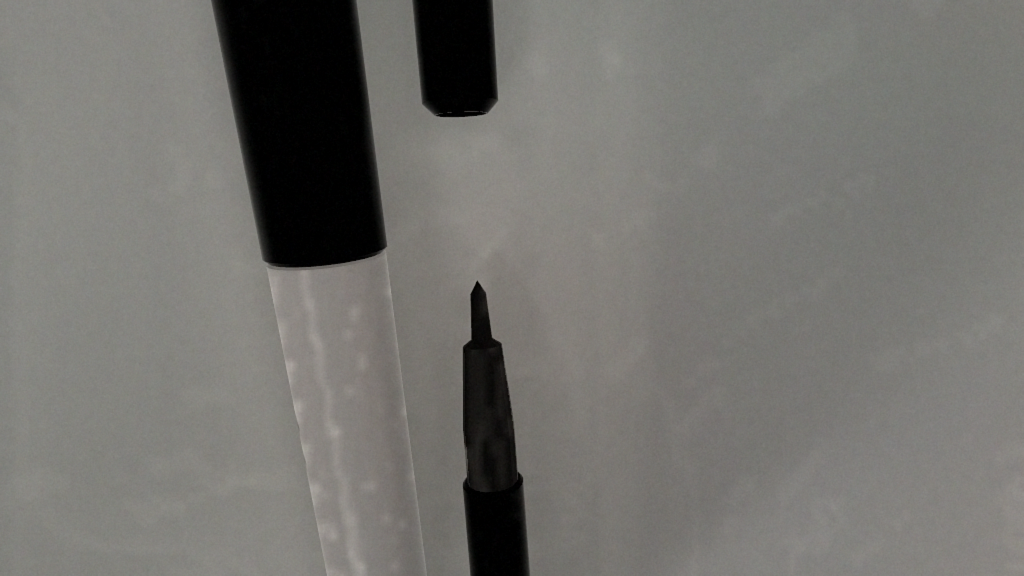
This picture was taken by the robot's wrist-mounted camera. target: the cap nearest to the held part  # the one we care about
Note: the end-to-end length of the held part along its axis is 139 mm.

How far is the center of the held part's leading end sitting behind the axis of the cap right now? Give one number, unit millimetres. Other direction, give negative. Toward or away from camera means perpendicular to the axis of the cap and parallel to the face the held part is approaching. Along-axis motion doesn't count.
2
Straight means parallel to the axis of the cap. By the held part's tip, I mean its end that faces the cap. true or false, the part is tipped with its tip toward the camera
false
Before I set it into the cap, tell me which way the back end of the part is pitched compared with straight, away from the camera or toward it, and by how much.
Toward the camera by 10°
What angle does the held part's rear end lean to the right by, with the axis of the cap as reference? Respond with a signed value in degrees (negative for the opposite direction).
0
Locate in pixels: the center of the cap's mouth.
(461, 114)
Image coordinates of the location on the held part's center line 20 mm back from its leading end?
(487, 408)
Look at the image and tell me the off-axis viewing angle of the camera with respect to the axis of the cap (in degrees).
85°
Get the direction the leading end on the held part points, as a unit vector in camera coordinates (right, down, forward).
[-0.07, -0.99, -0.09]
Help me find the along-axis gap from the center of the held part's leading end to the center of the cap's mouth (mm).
24 mm
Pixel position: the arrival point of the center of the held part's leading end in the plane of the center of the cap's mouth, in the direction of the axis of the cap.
(465, 115)
